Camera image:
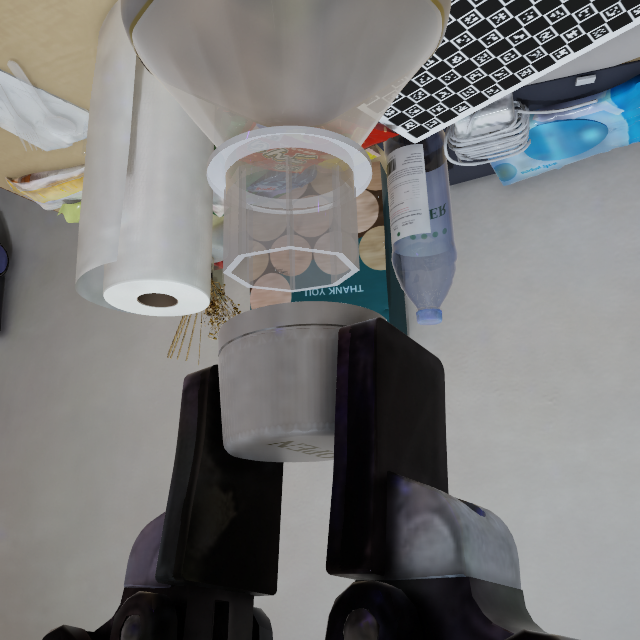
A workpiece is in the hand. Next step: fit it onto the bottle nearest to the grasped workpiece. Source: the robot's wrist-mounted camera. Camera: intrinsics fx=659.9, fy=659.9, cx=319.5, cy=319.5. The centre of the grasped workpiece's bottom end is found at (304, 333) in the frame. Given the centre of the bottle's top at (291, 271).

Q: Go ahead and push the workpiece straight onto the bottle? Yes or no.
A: No. Tilt the workpiece's back end 5° further from the camera, pivoting on its leading end. Shift the workpiece 2 mm to the left and 2 mm further from the camera. Then slide it straight on.
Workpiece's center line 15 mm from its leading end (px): (307, 414)
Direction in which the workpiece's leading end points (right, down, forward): [-0.05, -0.94, 0.34]
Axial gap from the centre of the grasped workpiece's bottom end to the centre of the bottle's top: 13 mm
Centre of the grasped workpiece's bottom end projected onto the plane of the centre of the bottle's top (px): (302, 266)
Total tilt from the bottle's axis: 5°
